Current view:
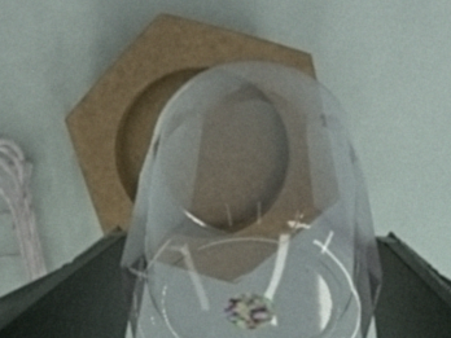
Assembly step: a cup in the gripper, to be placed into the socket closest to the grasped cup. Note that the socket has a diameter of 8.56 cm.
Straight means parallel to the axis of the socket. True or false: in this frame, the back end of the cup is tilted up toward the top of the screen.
False

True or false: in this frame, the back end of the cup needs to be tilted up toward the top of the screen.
True

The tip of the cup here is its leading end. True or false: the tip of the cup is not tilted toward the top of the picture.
False

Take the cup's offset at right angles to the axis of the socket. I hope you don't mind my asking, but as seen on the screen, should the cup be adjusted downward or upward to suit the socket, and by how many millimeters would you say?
Downward, 7.9 mm

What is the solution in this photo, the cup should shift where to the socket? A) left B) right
A

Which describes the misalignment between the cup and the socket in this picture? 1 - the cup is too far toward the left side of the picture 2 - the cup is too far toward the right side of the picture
2

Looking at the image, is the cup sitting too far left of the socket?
No
